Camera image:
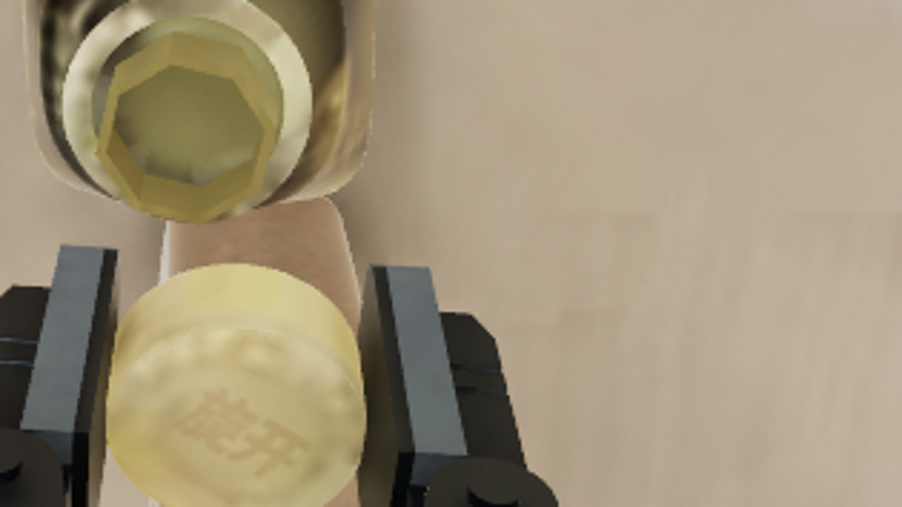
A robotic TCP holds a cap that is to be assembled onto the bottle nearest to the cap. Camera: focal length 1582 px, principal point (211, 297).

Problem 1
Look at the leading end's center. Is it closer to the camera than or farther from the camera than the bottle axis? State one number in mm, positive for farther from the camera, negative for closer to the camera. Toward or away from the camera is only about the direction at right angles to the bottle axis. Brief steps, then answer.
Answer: Leading end at (234, 362), bottle at (185, 142)
Gap along the axis ≈ 36.0 mm
Pushed straight on, it lands at (240, 239)
Its miss has a component of 91.5 px farther from the camera
Scale that way ≈ 6.72 px/mm
Offset = 91.5 / 6.72 = 13.6 mm
Answer: 13.6

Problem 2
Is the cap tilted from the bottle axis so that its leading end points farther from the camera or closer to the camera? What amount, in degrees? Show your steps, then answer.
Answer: Leading end at (234, 362)
10 mm back along its center line: (231, 414)
If it were straight, that would be at (231, 404)
The difference has a component of 10.5 px farther from the camera
At about 7.6 px/mm, that's 10.5 / 7.6 = 1.4 mm
Its rear end leans asin(1.4 / 10) = 8° that way, so its leading end points closer to the camera
Answer: 8° closer
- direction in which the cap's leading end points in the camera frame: [0.04, -0.56, 0.83]
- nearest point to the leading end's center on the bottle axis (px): (169, 252)
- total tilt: 8°
